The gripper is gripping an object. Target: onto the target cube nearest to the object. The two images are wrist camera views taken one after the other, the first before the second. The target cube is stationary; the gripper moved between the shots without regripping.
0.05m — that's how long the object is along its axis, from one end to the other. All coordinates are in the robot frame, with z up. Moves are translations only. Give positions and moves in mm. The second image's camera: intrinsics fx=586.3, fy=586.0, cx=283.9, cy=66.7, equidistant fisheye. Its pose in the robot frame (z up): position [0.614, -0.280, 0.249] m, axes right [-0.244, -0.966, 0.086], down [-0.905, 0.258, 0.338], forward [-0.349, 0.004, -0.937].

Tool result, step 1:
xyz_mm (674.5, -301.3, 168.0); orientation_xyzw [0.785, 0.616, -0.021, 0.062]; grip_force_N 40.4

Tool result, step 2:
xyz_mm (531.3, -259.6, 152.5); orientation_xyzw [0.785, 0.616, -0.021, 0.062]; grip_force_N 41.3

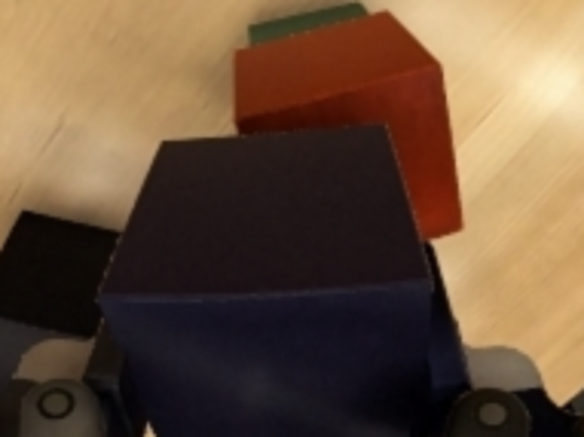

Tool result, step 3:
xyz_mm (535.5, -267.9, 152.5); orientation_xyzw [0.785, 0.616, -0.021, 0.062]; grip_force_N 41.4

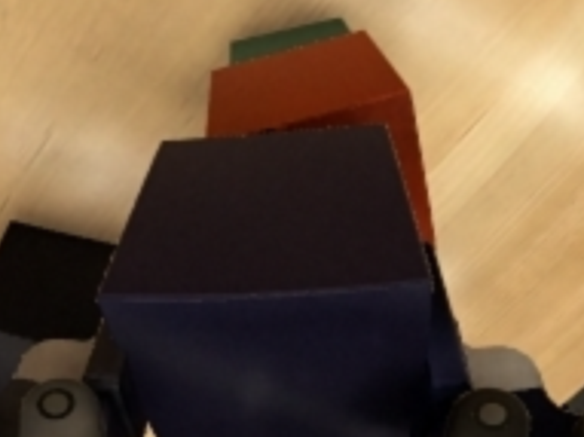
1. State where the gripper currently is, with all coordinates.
(535.5, -267.9, 152.5)

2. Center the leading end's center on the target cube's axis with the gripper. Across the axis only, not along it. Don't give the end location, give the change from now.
(-3.7, -11.9, 0.0)

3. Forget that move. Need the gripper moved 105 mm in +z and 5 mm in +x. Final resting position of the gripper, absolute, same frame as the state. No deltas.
(540.5, -267.9, 257.5)

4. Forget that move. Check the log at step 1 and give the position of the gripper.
(674.5, -301.3, 168.0)
